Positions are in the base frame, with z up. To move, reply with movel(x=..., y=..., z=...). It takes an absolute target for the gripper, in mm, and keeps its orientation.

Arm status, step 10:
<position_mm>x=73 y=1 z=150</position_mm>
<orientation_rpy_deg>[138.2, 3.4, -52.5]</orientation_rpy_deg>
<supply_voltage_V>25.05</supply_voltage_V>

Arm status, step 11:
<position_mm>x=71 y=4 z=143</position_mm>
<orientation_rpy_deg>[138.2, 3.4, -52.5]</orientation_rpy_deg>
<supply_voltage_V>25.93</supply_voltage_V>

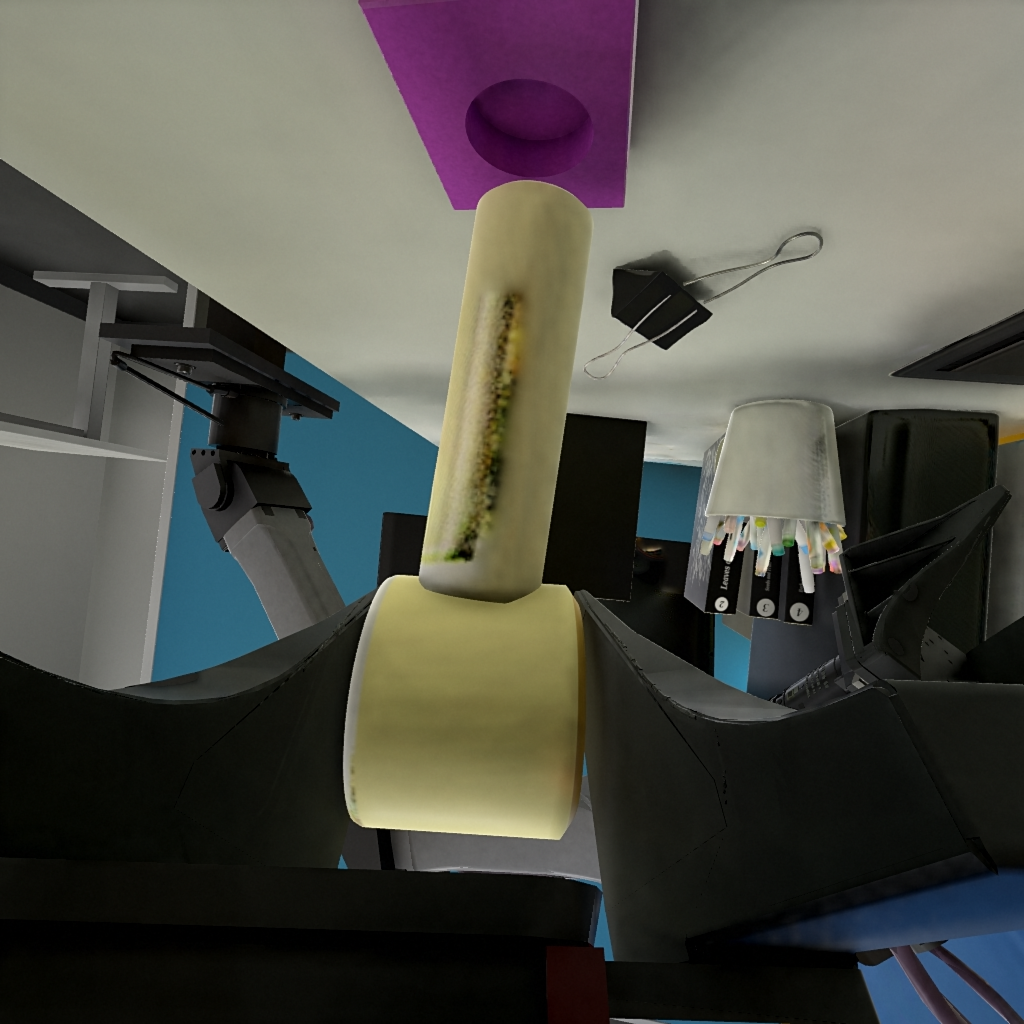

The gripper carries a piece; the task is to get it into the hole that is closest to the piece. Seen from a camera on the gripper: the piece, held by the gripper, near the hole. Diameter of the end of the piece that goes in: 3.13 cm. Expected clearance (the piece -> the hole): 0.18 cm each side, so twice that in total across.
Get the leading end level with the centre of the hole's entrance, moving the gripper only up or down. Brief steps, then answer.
Now at x=71 y=4 z=143
Move by x=0 y=0 z=-24
x: 71 + 0 = 71
y: 4 + 0 = 4
z: 143 - 24 = 119
Answer: movel(x=71, y=4, z=119)
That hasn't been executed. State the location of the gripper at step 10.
x=73 y=1 z=150
